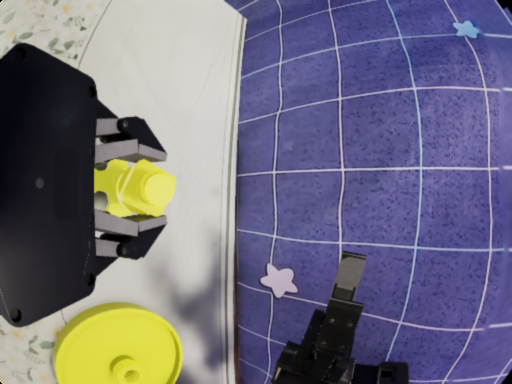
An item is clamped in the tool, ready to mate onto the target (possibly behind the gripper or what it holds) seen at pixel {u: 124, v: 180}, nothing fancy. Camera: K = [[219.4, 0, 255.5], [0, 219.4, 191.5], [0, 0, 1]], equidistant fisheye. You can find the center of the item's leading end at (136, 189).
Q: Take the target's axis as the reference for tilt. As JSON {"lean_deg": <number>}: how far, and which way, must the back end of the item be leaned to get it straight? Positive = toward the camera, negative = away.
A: {"lean_deg": -15}

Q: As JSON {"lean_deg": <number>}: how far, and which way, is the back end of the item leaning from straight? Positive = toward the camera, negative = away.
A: {"lean_deg": 15}

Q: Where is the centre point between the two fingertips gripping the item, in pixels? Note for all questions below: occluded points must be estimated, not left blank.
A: (151, 188)

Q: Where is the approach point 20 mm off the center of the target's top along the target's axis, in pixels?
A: (131, 179)

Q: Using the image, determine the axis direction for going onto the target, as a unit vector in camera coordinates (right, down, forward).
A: [-0.82, 0.01, 0.57]

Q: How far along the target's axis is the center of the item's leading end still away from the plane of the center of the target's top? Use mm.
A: Unclear at this size: roughly 14 to 40 mm. A closer look would settle it.

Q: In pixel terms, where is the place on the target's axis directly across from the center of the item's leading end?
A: (136, 178)

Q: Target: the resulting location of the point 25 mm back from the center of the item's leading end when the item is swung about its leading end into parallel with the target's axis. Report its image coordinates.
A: (147, 188)

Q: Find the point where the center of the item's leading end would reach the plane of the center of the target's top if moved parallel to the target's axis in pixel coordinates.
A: (125, 189)
